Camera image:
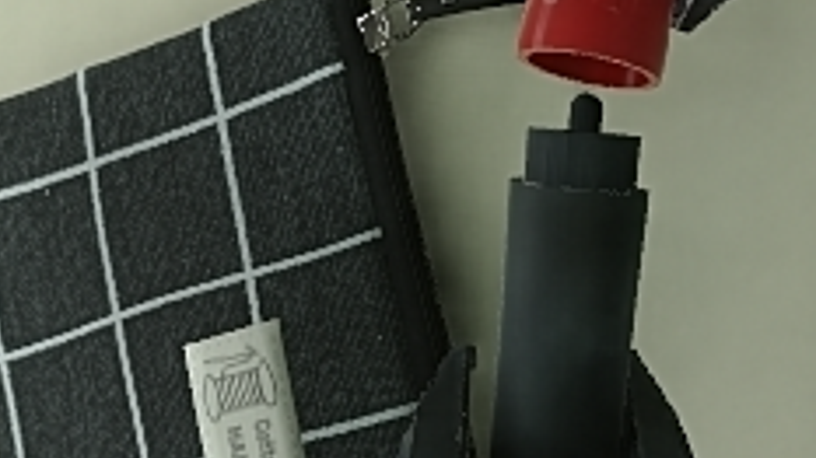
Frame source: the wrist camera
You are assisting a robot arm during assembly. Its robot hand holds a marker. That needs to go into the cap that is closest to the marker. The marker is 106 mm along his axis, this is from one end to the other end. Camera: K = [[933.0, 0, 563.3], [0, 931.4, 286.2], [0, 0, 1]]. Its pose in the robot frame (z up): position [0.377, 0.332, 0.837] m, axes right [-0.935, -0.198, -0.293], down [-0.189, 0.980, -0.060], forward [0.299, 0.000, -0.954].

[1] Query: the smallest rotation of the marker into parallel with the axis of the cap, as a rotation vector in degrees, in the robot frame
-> [11, 0, -3]
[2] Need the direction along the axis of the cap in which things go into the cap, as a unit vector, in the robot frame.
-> [0.00, -1.00, 0.02]
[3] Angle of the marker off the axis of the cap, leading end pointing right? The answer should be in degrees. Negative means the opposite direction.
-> -6
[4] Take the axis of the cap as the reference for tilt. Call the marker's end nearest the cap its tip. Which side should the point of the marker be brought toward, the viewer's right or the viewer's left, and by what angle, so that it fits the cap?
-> The viewer's right, 6°
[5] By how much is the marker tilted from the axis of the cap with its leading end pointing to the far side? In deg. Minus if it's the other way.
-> -10
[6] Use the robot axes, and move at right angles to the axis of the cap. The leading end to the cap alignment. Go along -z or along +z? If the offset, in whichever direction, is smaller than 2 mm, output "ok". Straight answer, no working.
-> ok
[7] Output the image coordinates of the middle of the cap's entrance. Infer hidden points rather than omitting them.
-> (588, 70)
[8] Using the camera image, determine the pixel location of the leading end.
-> (587, 92)
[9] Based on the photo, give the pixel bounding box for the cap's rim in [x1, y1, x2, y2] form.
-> [526, 51, 650, 87]
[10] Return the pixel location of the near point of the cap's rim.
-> (591, 55)
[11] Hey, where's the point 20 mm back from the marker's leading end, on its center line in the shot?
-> (574, 241)
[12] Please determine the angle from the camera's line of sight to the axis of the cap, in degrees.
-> 78
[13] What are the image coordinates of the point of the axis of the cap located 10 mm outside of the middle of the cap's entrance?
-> (573, 144)
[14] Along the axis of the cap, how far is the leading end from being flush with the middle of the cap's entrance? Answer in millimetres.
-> 2.8 mm
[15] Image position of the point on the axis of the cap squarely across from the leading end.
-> (584, 91)
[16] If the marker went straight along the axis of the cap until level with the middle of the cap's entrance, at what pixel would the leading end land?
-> (592, 71)
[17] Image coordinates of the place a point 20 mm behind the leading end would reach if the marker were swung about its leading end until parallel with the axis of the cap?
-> (558, 240)
